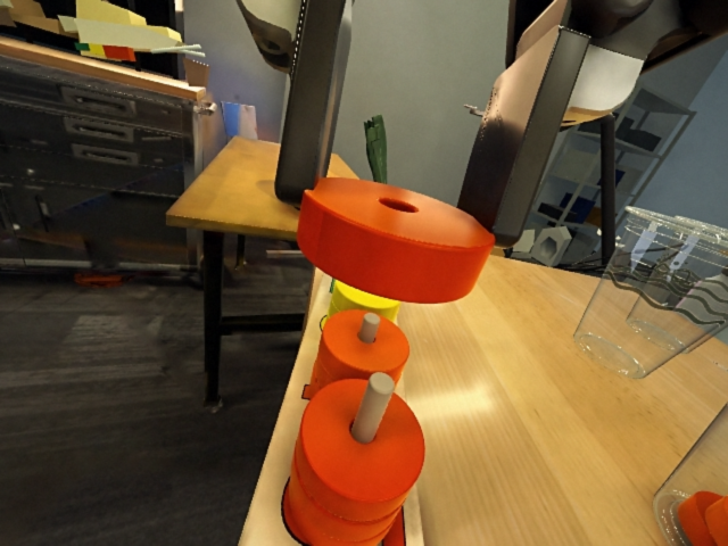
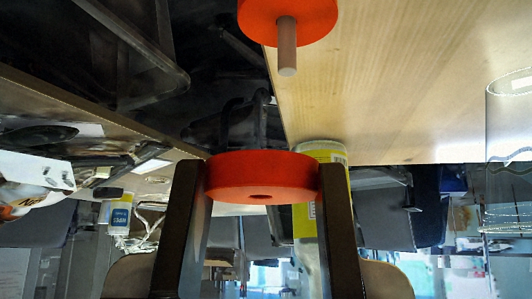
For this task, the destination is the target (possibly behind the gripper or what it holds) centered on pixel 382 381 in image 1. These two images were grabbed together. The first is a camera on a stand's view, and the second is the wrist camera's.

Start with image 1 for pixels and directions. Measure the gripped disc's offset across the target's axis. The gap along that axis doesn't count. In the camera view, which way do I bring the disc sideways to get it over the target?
To the right
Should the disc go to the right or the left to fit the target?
It should go to the right.
